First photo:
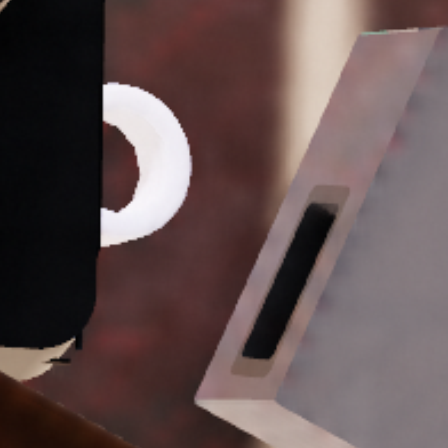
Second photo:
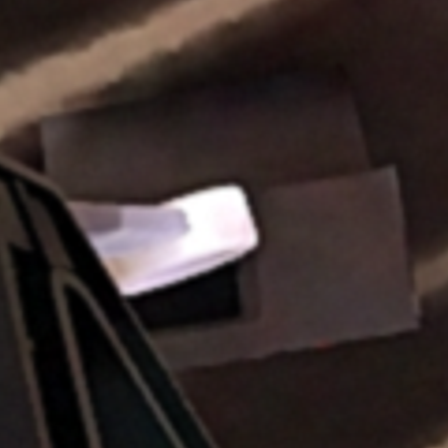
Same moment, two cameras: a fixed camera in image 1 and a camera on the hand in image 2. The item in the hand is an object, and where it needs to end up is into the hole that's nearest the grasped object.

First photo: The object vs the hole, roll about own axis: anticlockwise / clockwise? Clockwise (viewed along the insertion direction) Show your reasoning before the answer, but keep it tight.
Across its leading end, its midline runs from (178, 216) to (180, 131)
Matched to the hole, that would run from (175, 217) to (183, 130)
So it's rolled about 11° anticlockwise
So: anticlockwise
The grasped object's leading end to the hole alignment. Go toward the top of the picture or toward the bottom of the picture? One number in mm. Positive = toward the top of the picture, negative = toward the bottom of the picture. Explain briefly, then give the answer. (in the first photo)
Leading end at (179, 173), hole at (290, 280)
Gap along the axis ≈ 15.1 mm
Pushed straight in, it lands at (290, 235)
Its miss has a component of 39.3 px toward the top of the picture
Scale that way ≈ 9.09 px/mm
Offset = 39.3 / 9.09 = 4.3 mm
So: -4.3
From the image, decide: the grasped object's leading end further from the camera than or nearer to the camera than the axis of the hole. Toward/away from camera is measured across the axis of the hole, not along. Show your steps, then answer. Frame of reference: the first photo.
Leading end at (179, 173), hole at (290, 280)
Gap along the axis ≈ 15.1 mm
Pushed straight in, it lands at (290, 235)
Its miss has a component of 21.8 px further from the camera
Scale that way ≈ 3.44 px/mm
Offset = 21.8 / 3.44 = 6.3 mm
So: further
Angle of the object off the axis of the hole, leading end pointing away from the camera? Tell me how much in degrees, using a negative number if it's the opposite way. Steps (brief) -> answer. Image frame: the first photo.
If it were straight, the object would be seen about 69° from end-on
It's seen about 65° from end-on
Its tail end leans 69 - 65 = 4° nearer to the camera, so its leading end points further from the camera
So: 4
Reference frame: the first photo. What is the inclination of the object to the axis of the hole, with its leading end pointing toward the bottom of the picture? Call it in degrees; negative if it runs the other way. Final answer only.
-20
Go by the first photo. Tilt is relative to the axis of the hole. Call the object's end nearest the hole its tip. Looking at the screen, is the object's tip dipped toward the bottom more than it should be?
No
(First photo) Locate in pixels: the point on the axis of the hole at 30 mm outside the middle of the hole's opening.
(67, 156)
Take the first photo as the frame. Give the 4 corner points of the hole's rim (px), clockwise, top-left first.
(308, 203), (342, 201), (271, 359), (238, 359)
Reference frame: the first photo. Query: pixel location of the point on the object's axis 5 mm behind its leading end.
(138, 168)
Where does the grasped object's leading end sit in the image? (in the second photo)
(204, 240)
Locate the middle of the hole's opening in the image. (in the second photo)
(166, 295)
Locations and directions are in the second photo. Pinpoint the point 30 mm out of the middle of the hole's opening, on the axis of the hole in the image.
(161, 288)
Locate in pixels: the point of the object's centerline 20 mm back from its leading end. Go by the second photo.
(140, 242)
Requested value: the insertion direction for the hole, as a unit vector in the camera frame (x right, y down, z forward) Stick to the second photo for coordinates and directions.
[0.05, 0.21, 0.98]
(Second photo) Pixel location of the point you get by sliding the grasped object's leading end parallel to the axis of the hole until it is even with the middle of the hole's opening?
(203, 247)
